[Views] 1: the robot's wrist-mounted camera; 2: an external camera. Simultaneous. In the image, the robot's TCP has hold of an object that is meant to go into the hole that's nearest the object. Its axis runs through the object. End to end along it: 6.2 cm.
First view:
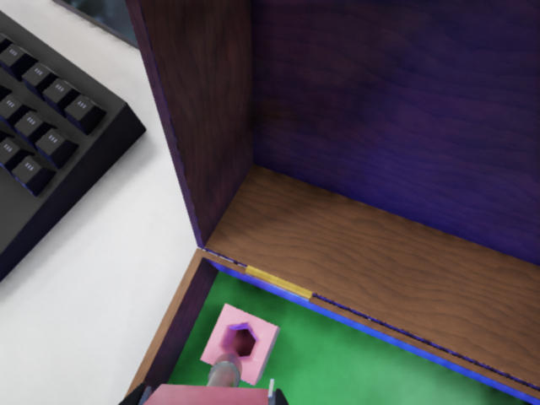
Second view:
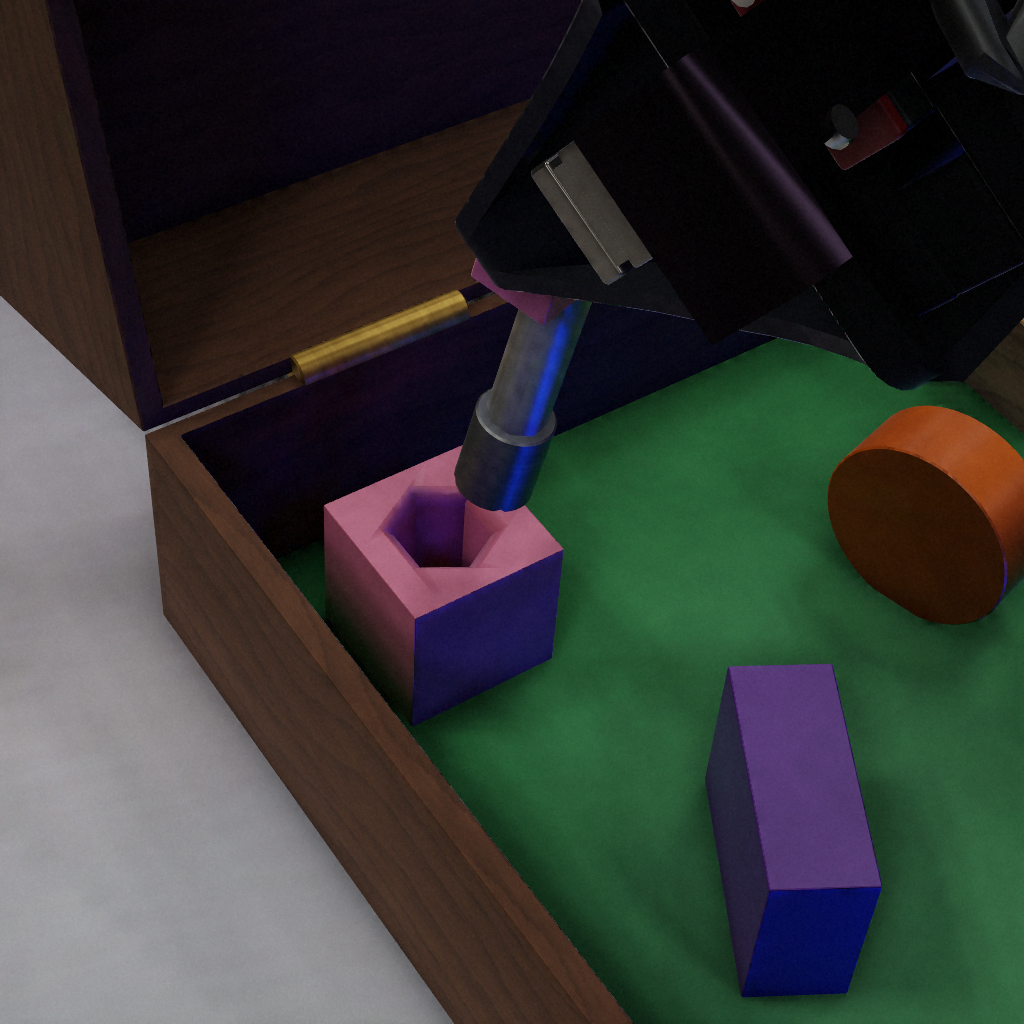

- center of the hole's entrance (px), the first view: (239, 343)
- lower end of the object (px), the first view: (227, 368)
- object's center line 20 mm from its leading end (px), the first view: (222, 383)
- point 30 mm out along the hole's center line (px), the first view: (226, 344)
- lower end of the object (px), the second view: (493, 482)
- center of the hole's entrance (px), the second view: (443, 526)
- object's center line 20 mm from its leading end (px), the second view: (527, 383)
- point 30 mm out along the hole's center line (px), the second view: (450, 379)
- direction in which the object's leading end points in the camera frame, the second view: [-0.24, 0.65, 0.72]
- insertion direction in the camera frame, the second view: [-0.05, 0.68, 0.73]
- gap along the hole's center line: 16 mm
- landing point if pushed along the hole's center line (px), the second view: (487, 560)
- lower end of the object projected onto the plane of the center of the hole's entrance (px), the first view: (234, 365)
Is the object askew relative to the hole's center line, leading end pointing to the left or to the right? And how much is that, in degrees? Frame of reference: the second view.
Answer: 11° left
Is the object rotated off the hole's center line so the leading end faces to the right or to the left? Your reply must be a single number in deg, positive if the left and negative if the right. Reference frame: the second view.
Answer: 11
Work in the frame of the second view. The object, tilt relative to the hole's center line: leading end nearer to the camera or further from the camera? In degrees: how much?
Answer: 0°
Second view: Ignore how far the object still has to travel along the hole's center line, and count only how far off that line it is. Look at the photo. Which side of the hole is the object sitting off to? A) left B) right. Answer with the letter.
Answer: B
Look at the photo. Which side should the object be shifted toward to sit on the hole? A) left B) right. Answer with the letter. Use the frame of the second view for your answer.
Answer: A
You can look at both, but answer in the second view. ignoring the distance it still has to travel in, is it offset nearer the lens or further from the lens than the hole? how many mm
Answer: nearer the lens, 6 mm
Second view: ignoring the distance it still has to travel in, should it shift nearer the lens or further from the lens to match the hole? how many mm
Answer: further from the lens, 6 mm
